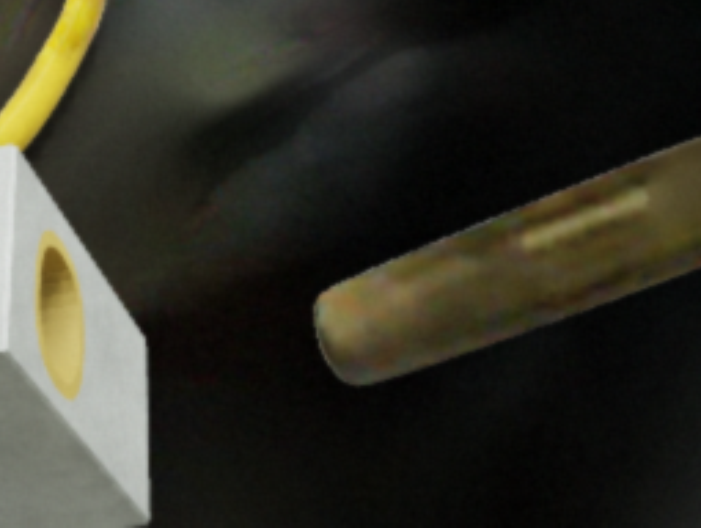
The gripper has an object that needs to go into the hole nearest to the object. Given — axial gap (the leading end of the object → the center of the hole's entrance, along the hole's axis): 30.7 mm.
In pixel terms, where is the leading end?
[326, 344]
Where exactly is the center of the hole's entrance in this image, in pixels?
[60, 313]
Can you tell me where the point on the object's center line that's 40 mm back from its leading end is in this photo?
[641, 224]
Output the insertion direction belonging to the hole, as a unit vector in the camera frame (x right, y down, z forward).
[-0.95, 0.21, 0.24]
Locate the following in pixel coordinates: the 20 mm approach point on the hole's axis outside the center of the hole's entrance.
[216, 288]
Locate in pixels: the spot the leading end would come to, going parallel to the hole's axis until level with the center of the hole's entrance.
[91, 380]
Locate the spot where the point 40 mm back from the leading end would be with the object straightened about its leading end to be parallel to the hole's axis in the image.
[664, 294]
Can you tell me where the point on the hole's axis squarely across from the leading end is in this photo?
[303, 274]
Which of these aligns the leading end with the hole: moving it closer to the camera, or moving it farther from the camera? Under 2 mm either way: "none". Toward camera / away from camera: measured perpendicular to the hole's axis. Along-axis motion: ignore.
closer
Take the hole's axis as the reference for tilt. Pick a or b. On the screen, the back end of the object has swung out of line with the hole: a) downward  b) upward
b
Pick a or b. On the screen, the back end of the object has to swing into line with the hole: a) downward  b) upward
a
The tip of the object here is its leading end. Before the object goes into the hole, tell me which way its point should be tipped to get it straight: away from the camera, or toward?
Toward
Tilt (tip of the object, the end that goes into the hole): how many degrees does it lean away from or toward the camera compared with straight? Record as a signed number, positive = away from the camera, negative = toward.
6.1°
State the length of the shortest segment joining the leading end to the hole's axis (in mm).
12 mm
